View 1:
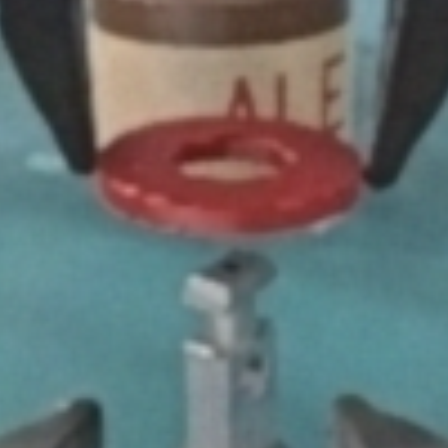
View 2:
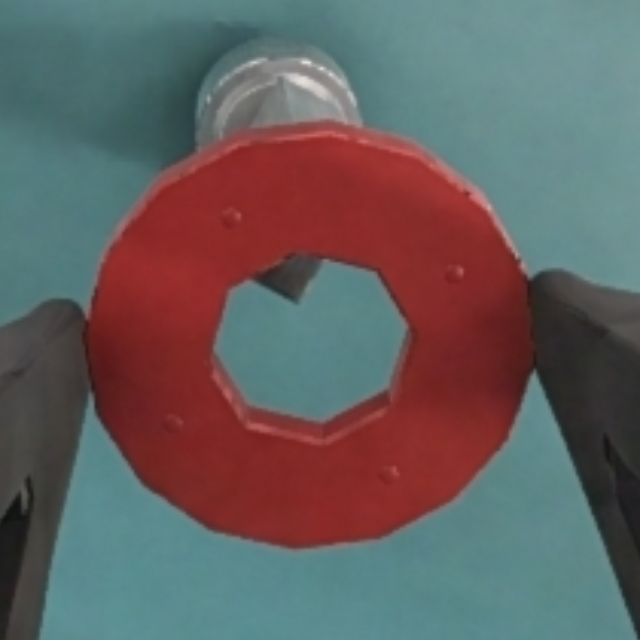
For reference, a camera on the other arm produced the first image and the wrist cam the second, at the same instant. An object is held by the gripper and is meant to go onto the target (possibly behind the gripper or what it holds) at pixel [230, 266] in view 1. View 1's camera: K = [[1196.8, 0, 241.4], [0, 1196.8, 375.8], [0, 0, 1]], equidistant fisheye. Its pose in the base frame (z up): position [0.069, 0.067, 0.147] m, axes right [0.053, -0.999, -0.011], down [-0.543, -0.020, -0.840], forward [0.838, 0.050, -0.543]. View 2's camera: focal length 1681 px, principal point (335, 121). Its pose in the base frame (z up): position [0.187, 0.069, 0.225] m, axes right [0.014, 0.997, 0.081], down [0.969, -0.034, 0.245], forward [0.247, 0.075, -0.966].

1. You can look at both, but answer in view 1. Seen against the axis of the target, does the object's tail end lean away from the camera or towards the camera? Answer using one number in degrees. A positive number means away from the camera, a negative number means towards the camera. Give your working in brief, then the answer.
Leading end at (230, 183)
10 mm back along its center line: (231, 125)
If it were straight, that would be at (229, 126)
The difference has a component of 0.8 px away from the camera
At about 2.22 px/mm, that's 0.8 / 2.22 = 0.4 mm
Its tail end leans asin(0.4 / 10) = 2° that way, so its leading end points towards the camera
Final answer: 2
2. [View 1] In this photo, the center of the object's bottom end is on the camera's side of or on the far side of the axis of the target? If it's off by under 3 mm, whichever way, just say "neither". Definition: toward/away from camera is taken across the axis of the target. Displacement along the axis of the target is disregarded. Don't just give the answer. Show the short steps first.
View 1: leading end at (230, 183), target at (230, 266)
View 2: leading end at (310, 329), target at (299, 234)
Let g be the gap along the axis, d the offset away from view 1's camera, and s the offset to the right in view 1
s ≈ 0.2 mm
In view 1 it looks 13.6 mm out along the axis: 0.89 g + 0.46 d = 13.6
In view 2 it looks 9.4 mm out along the axis: 0.31 g + 0.94 d - 0.09 s = 9.4
Solving: g = 12.2 mm, d = 6.0 mm
Final answer: Far side
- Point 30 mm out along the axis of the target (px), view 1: (227, 93)
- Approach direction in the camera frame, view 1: [0.01, 0.84, 0.54]
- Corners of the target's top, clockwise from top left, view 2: (300, 164), (363, 199), (297, 303), (235, 269)
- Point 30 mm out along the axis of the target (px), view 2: (319, 340)
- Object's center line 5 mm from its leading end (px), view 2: (311, 350)
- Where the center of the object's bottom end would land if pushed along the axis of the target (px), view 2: (302, 287)
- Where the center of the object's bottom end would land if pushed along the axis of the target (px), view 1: (231, 250)
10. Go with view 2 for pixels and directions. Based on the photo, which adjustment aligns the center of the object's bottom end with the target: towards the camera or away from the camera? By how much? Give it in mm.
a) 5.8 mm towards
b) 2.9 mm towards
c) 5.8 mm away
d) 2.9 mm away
a
